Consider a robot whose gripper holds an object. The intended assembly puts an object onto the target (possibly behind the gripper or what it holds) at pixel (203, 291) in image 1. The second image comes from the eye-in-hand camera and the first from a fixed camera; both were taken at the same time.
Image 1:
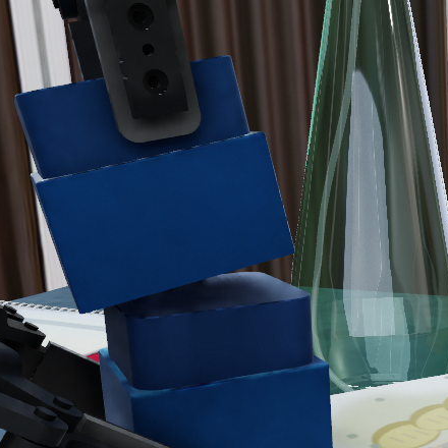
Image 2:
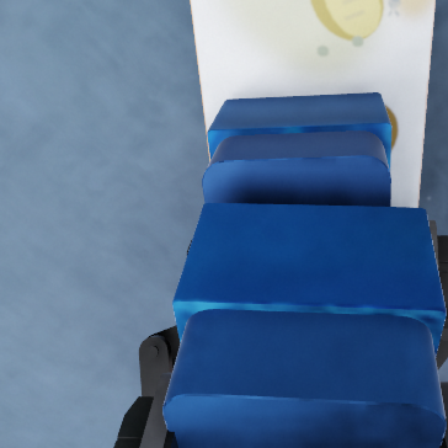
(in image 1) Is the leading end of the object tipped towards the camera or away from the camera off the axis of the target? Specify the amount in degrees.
away, 2°
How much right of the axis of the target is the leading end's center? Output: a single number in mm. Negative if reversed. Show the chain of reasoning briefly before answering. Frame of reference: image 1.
Leading end at (174, 266), target at (203, 291)
Gap along the axis ≈ 10.0 mm
Pushed straight on, it lands at (177, 297)
Its miss has a component of 26.5 px left
Scale that way ≈ 3.12 px/mm
Offset = 26.5 / 3.12 = 8.5 mm
Answer: -8.5
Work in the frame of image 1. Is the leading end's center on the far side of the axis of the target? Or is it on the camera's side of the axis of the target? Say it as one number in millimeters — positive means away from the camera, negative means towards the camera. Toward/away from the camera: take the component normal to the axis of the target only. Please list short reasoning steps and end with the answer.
Image 1: leading end at (174, 266), target at (203, 291)
Image 2: leading end at (312, 283), target at (299, 241)
Let g be the gap along the axis, d the offset away from image 1's camera, and s the offset to the right in image 1
s ≈ -8.5 mm
In image 1 it looks 8.6 mm out along the axis: 0.98 g + 0.19 d = 8.6
In image 2 it looks 5.5 mm across the axis (right is positive): -1.0 d + 0.1 s = 5.5
Solving: g = 10.0 mm, d = -6.4 mm
Answer: -6.4
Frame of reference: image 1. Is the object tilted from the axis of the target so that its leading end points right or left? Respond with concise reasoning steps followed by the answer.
Leading end at (174, 266)
30 mm back along its center line: (147, 175)
If it were straight, that would be at (166, 173)
The difference has a component of 18.8 px left
At about 3.33 px/mm, that's 18.8 / 3.33 = 5.6 mm
Its rear end leans asin(5.6 / 30) = 11° that way, so its leading end points right
Answer: right
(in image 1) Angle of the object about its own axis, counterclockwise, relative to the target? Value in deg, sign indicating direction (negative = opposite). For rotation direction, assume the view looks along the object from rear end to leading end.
-3
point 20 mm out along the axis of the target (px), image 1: (198, 232)
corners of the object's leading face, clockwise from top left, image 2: (201, 201), (427, 207), (402, 350), (223, 343)
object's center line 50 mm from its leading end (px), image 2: (305, 433)
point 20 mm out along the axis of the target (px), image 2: (295, 277)
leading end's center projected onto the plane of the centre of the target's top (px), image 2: (313, 266)
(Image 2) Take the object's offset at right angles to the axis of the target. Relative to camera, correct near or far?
Near
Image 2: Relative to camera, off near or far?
Far
